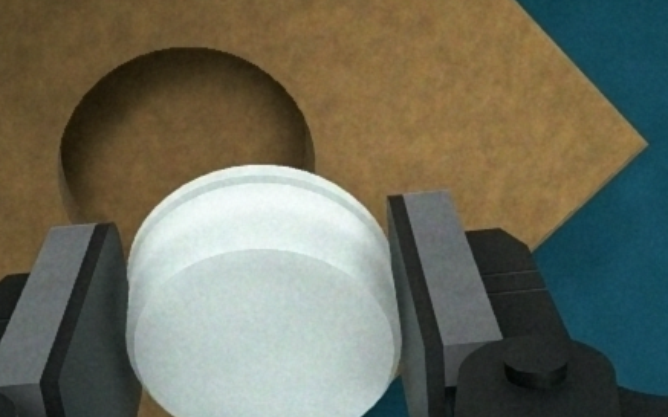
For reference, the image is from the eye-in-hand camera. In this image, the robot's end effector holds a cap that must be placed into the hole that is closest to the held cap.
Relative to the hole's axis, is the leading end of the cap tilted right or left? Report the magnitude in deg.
Right, 7°

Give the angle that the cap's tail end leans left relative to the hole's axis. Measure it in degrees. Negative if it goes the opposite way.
7

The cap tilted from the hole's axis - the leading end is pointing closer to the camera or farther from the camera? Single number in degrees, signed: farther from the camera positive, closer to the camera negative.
-8

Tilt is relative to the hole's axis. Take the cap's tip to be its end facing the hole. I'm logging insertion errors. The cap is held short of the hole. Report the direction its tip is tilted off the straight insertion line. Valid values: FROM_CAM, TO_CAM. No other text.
TO_CAM

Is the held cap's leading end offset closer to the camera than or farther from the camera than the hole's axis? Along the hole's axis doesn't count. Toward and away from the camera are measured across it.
Farther

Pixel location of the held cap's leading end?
(260, 274)

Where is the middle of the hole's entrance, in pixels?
(188, 173)

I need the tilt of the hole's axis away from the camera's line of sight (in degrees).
21°

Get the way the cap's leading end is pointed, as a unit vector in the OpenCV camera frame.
[-0.03, -0.57, 0.82]

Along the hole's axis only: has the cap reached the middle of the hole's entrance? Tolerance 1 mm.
No

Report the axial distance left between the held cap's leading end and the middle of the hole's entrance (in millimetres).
32 mm

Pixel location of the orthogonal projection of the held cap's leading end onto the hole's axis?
(202, 268)

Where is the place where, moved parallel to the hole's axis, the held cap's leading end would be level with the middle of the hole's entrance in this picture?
(237, 178)
